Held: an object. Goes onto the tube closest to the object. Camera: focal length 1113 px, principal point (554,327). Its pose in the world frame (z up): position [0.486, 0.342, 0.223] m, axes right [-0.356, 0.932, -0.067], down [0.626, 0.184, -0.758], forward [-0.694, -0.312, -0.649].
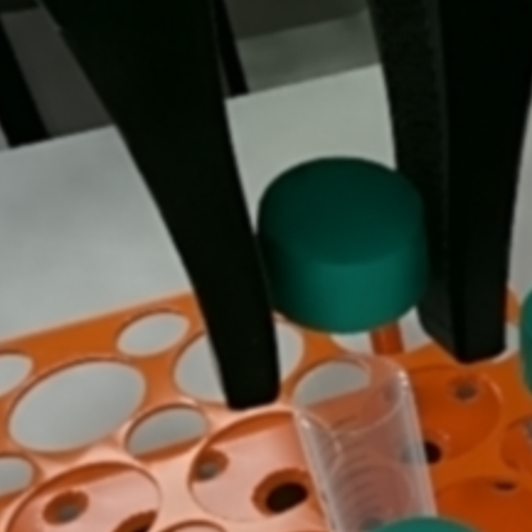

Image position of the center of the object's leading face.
(343,273)
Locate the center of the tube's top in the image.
(350,393)
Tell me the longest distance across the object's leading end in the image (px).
171
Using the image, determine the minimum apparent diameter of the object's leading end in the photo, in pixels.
120
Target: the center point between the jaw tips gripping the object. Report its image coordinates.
(361,368)
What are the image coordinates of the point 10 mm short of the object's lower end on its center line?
(342,214)
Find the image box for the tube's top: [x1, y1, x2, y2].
[292, 353, 410, 436]
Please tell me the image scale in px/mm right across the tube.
7.4
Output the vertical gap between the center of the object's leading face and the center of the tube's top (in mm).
20.2
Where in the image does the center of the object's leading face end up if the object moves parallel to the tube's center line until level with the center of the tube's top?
(370,387)
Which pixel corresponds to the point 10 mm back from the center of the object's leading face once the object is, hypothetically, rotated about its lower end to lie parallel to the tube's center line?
(327,207)
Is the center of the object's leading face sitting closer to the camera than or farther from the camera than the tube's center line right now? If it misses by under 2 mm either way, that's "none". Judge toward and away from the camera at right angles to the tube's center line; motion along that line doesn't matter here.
none
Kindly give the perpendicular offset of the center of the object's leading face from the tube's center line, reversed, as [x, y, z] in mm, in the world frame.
[1.8, -2.2, 0.0]
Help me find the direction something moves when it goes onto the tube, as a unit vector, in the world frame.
[0.00, 0.00, -1.00]
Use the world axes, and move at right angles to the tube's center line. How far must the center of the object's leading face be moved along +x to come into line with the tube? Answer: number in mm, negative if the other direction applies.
1.8
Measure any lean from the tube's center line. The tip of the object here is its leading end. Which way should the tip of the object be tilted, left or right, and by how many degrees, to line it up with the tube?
Right, 8 degrees
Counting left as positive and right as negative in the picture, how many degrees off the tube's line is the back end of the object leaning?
-8°
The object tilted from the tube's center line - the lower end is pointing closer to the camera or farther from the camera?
Farther
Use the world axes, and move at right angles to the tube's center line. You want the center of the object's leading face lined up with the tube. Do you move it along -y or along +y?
-y
